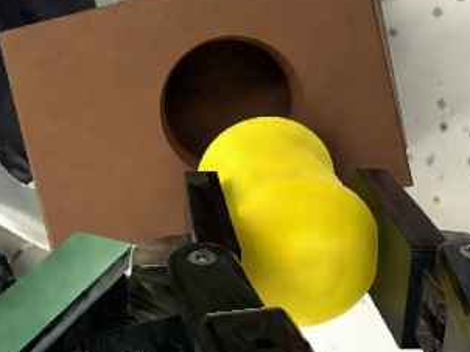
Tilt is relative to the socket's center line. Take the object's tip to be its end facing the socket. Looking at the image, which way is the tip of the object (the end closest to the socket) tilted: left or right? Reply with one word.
left
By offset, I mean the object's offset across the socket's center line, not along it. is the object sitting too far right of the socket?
yes
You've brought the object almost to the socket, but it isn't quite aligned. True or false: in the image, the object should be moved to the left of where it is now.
True
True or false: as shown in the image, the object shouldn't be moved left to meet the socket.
False
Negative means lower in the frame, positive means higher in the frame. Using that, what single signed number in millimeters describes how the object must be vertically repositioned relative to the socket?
+18 mm
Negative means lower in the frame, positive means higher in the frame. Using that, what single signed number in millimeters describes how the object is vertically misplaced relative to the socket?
-18 mm
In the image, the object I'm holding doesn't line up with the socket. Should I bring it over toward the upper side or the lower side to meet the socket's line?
upper
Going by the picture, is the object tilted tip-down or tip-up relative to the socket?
tip-up
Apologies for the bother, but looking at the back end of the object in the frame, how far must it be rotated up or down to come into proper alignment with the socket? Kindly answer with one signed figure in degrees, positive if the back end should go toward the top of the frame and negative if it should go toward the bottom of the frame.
+12.1°
